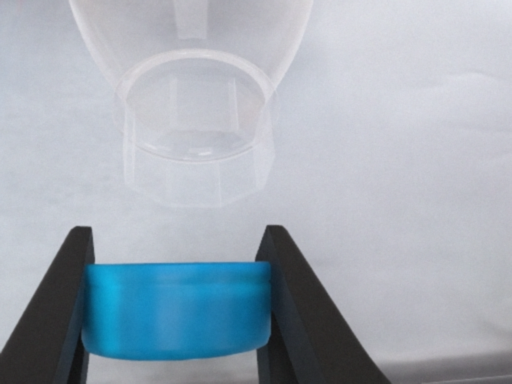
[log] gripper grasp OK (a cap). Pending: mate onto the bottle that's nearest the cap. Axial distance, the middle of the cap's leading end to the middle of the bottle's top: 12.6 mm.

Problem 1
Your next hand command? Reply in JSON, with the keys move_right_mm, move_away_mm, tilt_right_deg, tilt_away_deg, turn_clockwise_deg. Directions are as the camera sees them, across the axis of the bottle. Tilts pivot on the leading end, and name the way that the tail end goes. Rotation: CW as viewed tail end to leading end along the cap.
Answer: {"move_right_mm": 3.7, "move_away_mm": -10.7, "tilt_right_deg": 1, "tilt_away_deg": -24, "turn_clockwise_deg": 0}
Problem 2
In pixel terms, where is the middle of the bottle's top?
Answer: (198, 170)
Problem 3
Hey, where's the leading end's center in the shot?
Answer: (179, 263)
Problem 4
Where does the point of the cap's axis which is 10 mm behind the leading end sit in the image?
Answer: (178, 320)
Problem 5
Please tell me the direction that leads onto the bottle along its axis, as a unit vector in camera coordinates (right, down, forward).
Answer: [-0.08, -0.85, 0.52]
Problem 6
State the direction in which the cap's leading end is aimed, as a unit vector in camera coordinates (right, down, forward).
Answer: [-0.02, -0.99, 0.14]
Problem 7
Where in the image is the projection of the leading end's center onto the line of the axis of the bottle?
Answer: (200, 235)
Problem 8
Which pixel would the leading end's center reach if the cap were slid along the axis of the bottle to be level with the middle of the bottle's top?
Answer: (178, 202)
